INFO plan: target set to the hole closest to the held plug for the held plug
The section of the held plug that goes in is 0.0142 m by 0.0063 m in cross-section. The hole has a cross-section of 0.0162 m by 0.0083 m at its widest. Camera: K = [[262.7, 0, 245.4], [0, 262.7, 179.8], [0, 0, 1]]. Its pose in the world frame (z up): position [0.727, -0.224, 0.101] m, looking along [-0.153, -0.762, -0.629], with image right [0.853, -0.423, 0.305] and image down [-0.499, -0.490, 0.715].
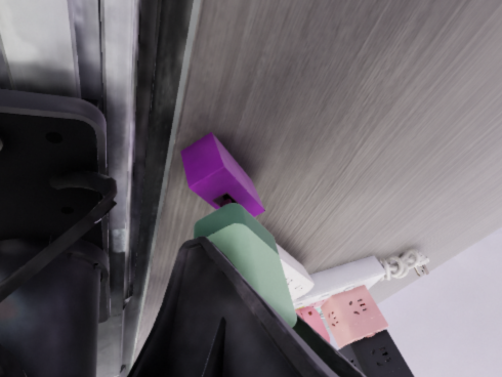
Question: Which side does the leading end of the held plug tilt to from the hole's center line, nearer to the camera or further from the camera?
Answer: Further
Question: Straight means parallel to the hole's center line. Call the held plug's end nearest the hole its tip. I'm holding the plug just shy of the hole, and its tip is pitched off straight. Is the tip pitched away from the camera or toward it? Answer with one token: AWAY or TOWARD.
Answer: AWAY
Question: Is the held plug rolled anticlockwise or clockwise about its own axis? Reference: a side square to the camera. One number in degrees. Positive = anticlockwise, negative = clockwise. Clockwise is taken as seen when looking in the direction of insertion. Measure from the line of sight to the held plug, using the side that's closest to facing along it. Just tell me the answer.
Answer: 28
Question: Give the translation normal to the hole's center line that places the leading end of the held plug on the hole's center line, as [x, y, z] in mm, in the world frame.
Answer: [-1.5, 0.5, 0.0]
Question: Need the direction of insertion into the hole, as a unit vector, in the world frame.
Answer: [0.00, 0.00, -1.00]
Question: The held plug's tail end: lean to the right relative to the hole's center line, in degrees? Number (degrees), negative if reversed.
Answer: -8
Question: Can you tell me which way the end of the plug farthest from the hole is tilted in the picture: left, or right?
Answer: Left
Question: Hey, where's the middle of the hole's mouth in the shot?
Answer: (227, 203)
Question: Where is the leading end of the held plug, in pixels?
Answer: (232, 207)
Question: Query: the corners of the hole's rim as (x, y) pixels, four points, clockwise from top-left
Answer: (213, 200), (227, 193), (240, 206), (228, 212)
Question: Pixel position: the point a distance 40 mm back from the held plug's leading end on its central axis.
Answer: (242, 274)
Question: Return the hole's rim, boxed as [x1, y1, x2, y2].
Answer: [213, 193, 240, 212]
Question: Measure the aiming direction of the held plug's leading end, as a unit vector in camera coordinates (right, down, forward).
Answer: [-0.16, -0.66, 0.74]
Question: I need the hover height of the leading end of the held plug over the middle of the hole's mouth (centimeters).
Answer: 0.3 cm
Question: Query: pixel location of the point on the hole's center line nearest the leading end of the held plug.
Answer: (229, 208)
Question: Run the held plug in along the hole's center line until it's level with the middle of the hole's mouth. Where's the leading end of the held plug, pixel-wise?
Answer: (230, 202)
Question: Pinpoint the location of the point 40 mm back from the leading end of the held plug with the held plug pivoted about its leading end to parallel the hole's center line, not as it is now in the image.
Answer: (256, 276)
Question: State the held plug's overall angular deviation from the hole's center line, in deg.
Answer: 11°
